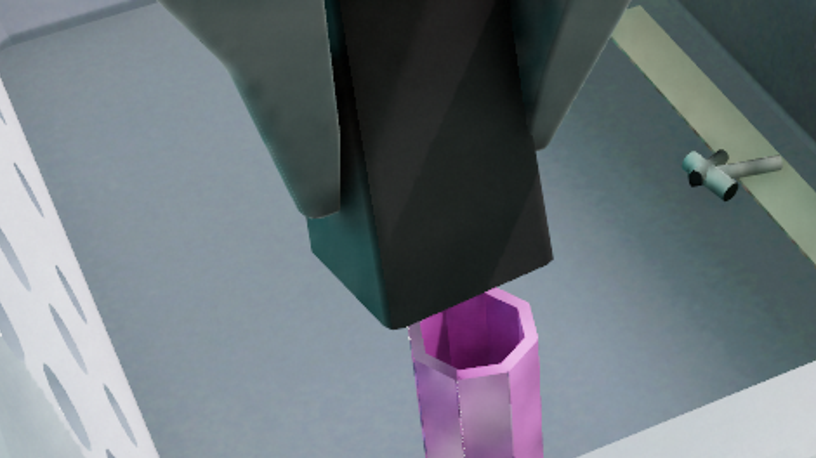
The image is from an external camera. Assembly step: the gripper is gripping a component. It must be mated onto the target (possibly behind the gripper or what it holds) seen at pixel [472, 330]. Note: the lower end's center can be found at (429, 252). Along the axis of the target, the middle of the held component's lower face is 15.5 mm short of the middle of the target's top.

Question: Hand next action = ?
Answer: Tilt the component's top 3° right and 9° closer to the camera, pivoting on its lower end. Move the component 4 mm right and 3 mm farther from the camera. Then slide it straight on.
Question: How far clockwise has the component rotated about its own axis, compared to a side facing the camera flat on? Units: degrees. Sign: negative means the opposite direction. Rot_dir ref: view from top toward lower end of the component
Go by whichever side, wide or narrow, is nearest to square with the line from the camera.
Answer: -24
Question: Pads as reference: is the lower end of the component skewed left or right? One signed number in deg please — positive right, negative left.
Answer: -1
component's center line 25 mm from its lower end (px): (394, 34)
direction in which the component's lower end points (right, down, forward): [0.10, 0.77, 0.63]
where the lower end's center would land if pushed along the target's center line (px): (441, 352)
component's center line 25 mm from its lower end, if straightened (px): (407, 55)
